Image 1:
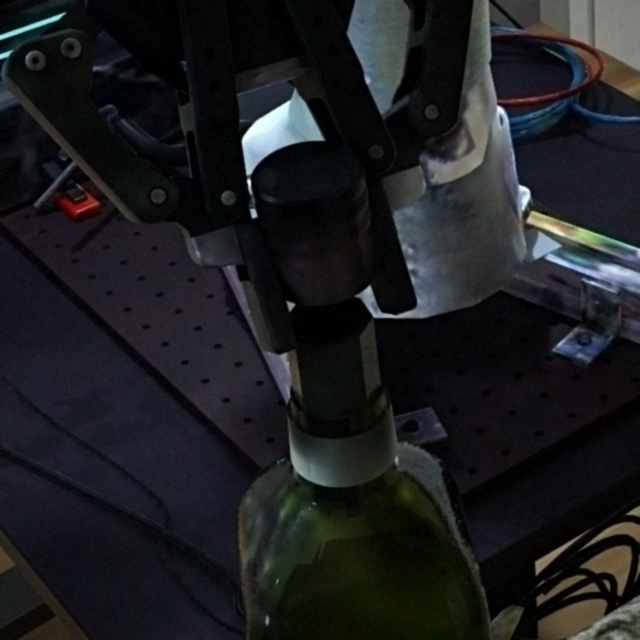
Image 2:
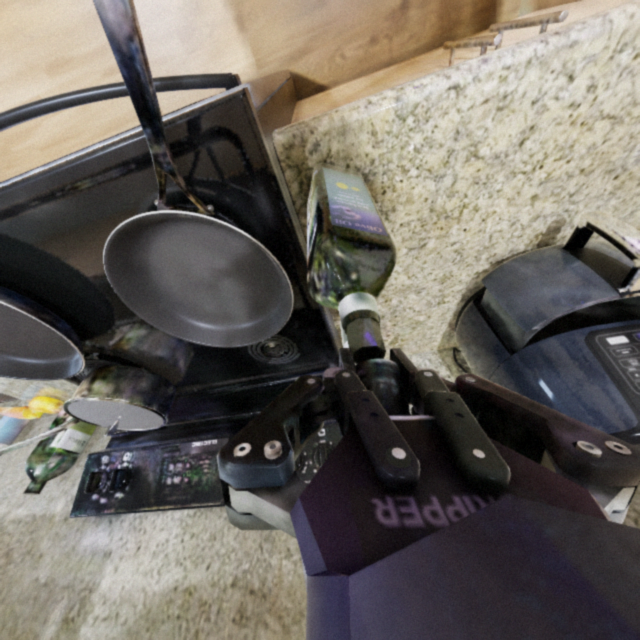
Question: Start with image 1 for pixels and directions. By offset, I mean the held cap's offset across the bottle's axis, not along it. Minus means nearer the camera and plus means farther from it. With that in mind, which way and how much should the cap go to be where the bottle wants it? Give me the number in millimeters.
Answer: -3.5 mm
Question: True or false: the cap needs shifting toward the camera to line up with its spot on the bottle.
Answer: True
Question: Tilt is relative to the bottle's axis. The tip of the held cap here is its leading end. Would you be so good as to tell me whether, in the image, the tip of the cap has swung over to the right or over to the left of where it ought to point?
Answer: It has swung 1.9° over to the right.
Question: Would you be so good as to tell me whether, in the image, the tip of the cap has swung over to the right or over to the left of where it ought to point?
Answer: It has swung 1.9° over to the right.
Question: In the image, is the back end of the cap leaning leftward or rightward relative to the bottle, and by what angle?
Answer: Leftward, 1.9°
